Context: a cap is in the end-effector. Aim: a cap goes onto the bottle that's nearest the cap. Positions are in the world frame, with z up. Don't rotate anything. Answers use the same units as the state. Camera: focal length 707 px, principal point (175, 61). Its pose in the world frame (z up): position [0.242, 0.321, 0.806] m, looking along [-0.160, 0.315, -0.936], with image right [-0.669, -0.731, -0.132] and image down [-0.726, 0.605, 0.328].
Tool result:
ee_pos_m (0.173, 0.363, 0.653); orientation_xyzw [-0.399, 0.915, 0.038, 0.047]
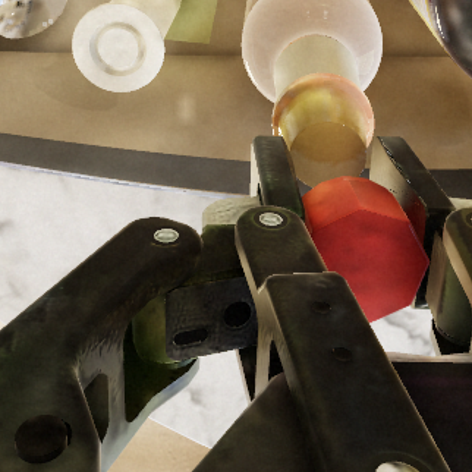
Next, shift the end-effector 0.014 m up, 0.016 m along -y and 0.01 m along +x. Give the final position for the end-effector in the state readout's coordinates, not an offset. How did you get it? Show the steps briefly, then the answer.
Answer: Now at (0.173, 0.363, 0.653)
Move by (0.010, -0.016, 0.014)
x: 0.173 + 0.010 = 0.183
y: 0.363 - 0.016 = 0.347
z: 0.653 + 0.014 = 0.667
Answer: (0.183, 0.347, 0.667)

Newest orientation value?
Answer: [-0.399, 0.915, 0.038, 0.047]

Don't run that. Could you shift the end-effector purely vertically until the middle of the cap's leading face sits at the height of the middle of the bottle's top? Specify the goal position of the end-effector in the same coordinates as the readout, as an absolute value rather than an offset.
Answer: (0.173, 0.363, 0.628)
